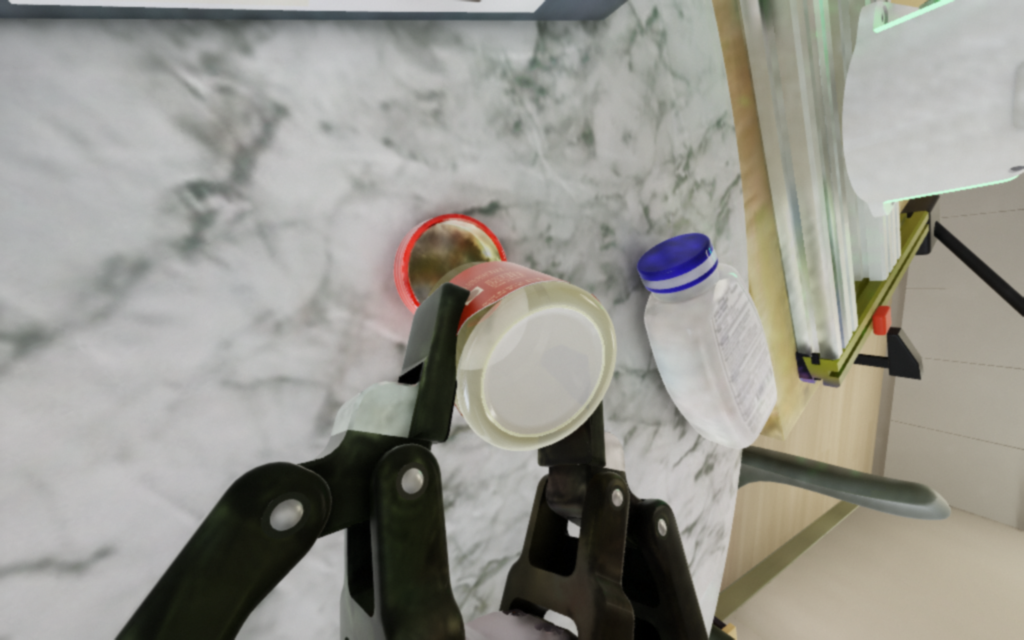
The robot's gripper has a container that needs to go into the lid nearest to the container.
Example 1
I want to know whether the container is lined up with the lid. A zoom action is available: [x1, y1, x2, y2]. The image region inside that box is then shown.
[270, 140, 600, 470]
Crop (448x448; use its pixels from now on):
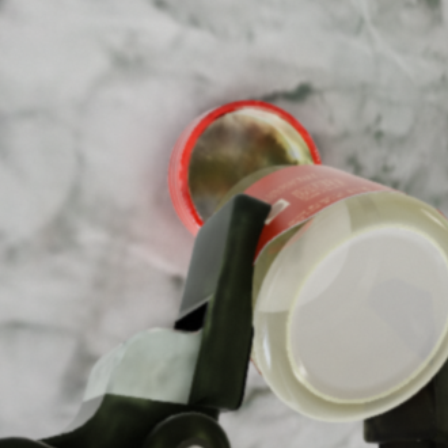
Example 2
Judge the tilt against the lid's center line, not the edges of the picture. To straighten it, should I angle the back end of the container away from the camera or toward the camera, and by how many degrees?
Away from the camera, 6 degrees
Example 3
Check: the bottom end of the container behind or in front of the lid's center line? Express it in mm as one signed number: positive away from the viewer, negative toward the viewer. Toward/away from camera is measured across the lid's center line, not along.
+2
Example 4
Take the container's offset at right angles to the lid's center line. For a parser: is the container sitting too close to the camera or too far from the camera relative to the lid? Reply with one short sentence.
It is too far from the camera.
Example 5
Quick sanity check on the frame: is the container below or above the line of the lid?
Below
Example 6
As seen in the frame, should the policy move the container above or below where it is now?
Above
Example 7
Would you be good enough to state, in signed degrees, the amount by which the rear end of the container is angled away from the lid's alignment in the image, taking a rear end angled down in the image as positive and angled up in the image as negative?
+12°
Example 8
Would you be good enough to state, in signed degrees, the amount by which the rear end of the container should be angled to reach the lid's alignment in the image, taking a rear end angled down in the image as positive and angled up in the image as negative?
-12°
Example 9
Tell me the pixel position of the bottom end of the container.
x=283, y=241
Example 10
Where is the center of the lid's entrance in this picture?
x=258, y=179
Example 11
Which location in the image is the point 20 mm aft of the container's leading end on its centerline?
x=313, y=266
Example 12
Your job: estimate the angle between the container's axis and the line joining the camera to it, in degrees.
27°
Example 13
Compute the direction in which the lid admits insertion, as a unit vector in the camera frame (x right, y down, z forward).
[-0.54, -0.08, 0.84]
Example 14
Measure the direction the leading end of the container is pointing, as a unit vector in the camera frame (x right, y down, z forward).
[-0.43, -0.29, 0.86]
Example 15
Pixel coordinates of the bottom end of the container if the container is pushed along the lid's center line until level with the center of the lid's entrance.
x=261, y=238
